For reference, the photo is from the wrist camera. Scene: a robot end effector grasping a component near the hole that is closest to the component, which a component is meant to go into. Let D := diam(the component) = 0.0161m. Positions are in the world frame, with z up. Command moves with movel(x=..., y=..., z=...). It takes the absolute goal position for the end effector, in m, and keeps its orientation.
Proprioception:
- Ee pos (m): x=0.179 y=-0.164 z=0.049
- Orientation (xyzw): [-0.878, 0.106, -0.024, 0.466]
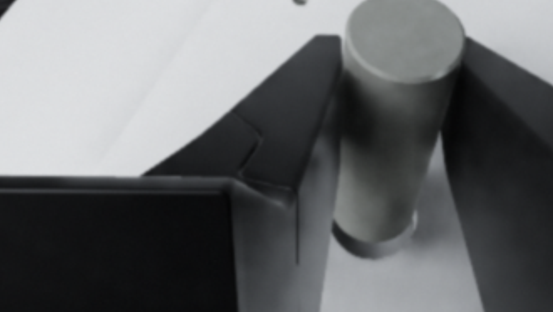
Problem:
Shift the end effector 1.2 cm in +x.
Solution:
movel(x=0.191, y=-0.164, z=0.049)
